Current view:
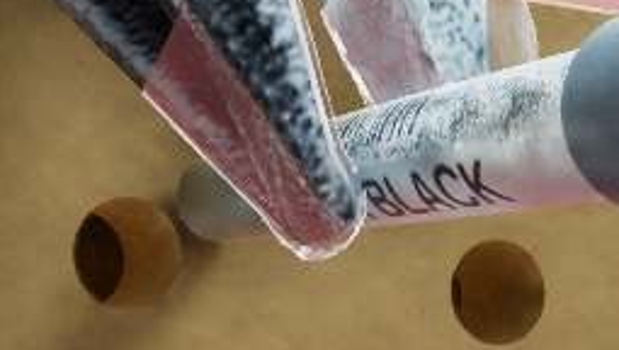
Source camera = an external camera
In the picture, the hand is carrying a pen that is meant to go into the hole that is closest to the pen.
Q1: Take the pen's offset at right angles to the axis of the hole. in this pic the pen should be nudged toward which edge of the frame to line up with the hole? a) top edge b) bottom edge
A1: b

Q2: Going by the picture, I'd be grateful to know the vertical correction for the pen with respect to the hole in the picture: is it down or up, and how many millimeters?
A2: Down, 4 mm

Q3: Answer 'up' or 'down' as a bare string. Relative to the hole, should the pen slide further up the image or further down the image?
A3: down

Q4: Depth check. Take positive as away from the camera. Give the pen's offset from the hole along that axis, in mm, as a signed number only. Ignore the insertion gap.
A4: +9

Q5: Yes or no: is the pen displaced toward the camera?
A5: No
